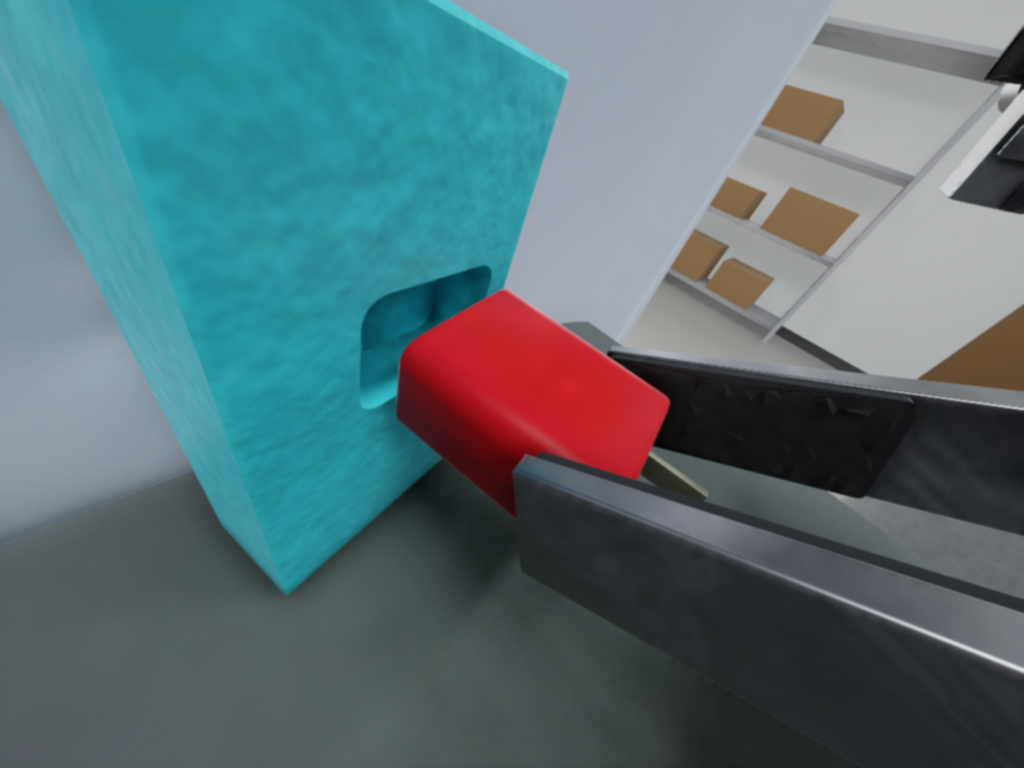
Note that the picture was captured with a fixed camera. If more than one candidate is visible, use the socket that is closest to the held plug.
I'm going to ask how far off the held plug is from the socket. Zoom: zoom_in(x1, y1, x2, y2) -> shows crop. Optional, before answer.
zoom_in(300, 190, 720, 610)
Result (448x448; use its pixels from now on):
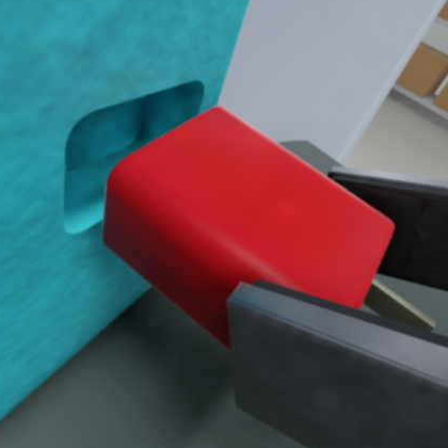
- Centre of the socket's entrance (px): (141, 153)
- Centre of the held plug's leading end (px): (162, 170)
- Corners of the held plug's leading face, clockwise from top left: (101, 164), (223, 96), (197, 173), (97, 249)
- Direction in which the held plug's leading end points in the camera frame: [-0.79, -0.59, 0.20]
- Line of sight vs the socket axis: 60.3 deg
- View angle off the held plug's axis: 67.1 deg
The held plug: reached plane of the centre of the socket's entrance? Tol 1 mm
No
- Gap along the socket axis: 4.1 mm
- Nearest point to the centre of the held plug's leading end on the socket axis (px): (155, 163)
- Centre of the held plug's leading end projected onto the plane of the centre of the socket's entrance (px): (148, 160)
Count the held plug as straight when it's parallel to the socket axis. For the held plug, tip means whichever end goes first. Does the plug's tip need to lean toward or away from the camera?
It needs to lean away from the camera.
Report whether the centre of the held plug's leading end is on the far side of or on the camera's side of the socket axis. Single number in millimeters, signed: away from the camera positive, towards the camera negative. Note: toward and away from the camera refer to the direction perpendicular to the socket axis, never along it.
4.4
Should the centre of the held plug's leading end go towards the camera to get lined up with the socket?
Yes
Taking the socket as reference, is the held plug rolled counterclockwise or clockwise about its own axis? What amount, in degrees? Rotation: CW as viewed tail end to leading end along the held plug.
6.6 deg counterclockwise
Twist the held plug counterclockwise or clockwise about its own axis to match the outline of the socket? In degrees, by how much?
6.6 deg clockwise
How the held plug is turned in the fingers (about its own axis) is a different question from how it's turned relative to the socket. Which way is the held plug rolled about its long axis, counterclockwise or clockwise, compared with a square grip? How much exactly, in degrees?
7.0 deg counterclockwise
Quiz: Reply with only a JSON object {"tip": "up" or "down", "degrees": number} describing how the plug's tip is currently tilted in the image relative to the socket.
{"tip": "up", "degrees": 2.4}
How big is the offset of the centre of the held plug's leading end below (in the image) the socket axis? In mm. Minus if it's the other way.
0.4
